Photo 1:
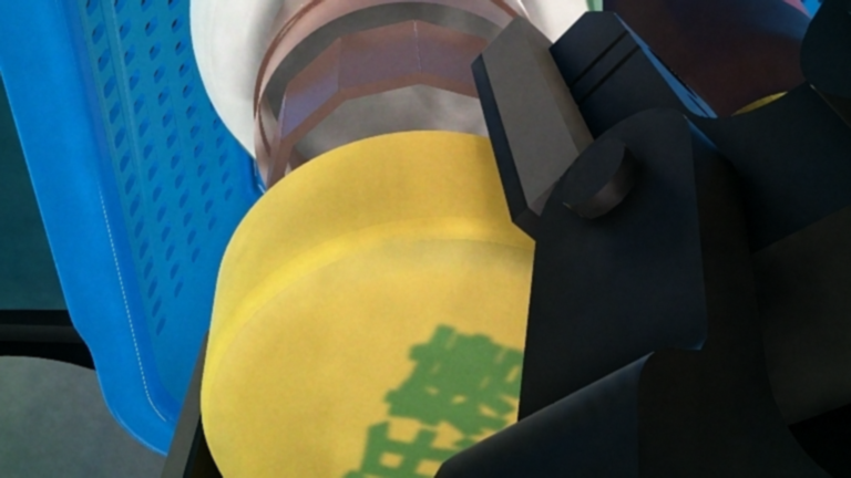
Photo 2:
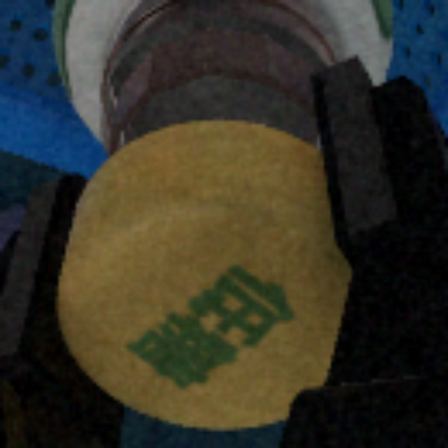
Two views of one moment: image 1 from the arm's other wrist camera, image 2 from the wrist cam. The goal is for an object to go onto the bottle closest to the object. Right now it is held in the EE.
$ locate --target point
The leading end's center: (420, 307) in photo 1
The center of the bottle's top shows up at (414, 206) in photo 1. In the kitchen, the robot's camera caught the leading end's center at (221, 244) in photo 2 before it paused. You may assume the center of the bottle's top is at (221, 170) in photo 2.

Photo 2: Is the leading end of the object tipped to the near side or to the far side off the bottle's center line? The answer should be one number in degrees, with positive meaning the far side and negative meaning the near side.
-3
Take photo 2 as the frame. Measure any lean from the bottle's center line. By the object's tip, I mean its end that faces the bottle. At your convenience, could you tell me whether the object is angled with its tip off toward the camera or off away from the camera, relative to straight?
Toward
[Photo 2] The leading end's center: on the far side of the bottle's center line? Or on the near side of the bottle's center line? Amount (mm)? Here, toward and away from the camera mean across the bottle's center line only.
Far side, 0.6 mm
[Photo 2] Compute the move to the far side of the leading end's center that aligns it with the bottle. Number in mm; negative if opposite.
-0.6
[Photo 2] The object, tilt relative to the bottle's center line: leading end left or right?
Right
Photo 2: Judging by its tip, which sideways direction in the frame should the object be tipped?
Left
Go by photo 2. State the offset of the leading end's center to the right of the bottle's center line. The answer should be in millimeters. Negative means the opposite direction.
0.2
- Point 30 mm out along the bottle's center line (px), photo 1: (431, 395)
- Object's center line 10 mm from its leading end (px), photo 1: (428, 374)
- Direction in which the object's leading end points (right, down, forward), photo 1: [-0.08, -0.56, 0.83]
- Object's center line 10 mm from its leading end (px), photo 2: (218, 292)
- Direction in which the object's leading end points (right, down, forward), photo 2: [0.10, -0.43, 0.90]
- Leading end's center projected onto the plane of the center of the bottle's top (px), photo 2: (222, 173)
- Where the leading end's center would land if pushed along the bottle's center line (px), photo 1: (411, 203)
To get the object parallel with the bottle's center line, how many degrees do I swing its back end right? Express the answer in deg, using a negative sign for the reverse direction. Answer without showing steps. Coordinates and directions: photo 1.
-1
